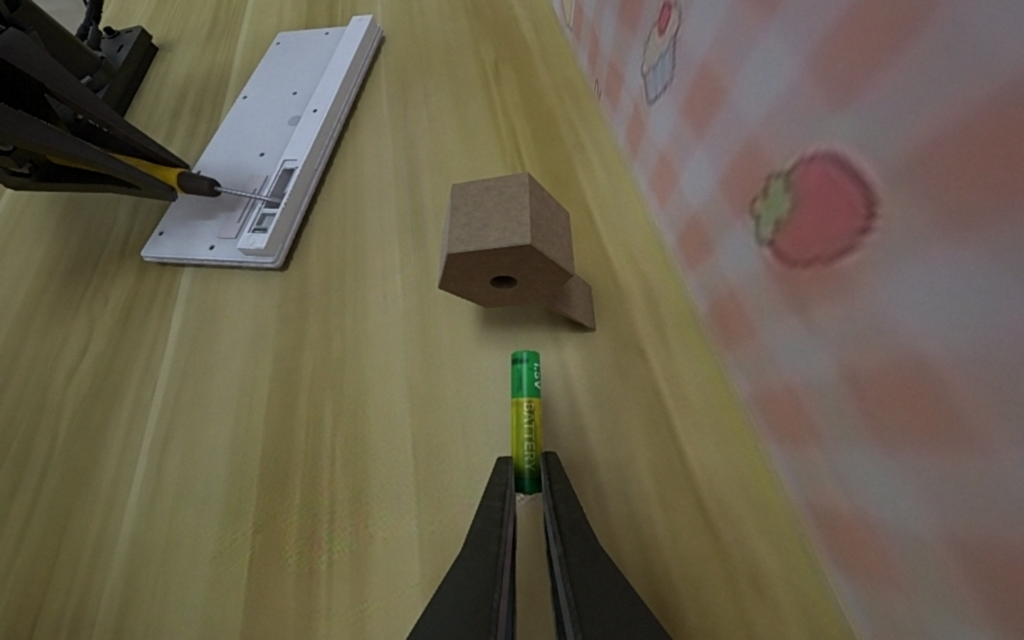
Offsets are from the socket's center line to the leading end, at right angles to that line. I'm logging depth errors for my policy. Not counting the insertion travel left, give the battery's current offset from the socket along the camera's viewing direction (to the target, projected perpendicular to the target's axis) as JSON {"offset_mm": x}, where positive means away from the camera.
{"offset_mm": -2}
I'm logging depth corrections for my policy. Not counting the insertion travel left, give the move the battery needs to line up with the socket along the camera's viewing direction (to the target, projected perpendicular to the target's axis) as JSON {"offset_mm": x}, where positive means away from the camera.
{"offset_mm": 2}
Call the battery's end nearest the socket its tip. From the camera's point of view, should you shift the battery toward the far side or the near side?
The far side
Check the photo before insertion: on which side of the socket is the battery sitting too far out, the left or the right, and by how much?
The right, 8 mm
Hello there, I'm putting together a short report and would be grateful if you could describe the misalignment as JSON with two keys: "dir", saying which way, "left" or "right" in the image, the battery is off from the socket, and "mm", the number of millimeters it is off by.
{"dir": "right", "mm": 8}
